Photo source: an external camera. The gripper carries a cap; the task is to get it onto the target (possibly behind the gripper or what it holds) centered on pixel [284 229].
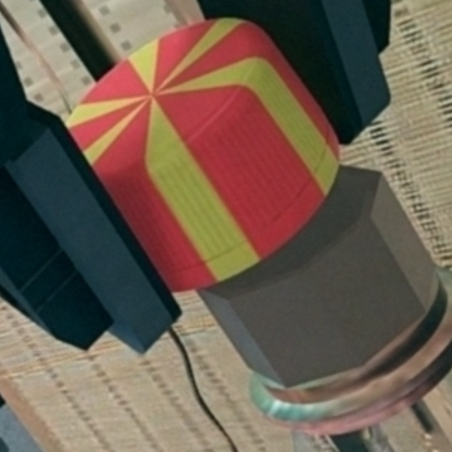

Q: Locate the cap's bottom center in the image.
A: (222, 202)
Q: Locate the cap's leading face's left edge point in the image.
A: (118, 270)
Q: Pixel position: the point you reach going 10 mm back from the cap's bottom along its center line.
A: (184, 144)
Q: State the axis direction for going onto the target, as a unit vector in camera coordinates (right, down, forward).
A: [0.58, 0.72, 0.38]
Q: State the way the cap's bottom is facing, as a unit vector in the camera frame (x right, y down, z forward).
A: [0.57, 0.62, 0.54]
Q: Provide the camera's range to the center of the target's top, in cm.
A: 15.3 cm
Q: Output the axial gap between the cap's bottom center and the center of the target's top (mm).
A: 5.1
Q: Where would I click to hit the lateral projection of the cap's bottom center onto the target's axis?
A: (264, 197)
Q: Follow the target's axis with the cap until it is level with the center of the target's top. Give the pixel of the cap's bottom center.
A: (242, 232)
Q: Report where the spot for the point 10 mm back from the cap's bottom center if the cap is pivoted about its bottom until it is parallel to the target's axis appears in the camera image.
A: (181, 139)
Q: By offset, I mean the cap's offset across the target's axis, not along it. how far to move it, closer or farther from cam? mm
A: closer, 6.2 mm
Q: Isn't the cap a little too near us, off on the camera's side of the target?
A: No
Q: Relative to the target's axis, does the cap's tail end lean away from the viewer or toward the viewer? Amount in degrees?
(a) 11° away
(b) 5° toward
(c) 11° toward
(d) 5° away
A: c
